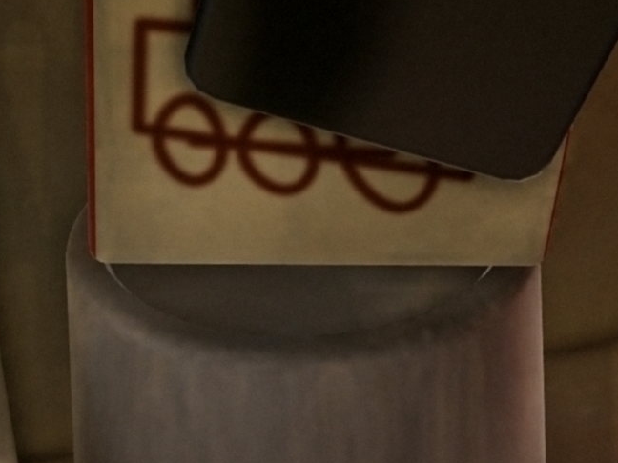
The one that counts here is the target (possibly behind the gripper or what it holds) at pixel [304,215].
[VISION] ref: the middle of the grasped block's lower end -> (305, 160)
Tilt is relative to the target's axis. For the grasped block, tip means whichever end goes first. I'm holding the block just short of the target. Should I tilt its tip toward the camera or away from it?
Toward the camera.
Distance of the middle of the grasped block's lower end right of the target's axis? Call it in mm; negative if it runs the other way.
+0.2
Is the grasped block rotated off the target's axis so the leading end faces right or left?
Left
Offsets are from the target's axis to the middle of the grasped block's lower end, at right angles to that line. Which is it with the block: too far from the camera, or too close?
Too close to the camera, 1.5 mm.
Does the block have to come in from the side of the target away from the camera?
No
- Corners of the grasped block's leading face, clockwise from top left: (116, 73), (456, 83), (551, 273), (87, 271)
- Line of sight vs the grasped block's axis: 61 degrees
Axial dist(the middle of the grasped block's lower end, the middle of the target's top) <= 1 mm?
No
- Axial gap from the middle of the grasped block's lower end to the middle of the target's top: 5.7 mm
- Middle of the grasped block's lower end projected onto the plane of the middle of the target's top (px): (307, 225)
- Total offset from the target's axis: 1.6 mm
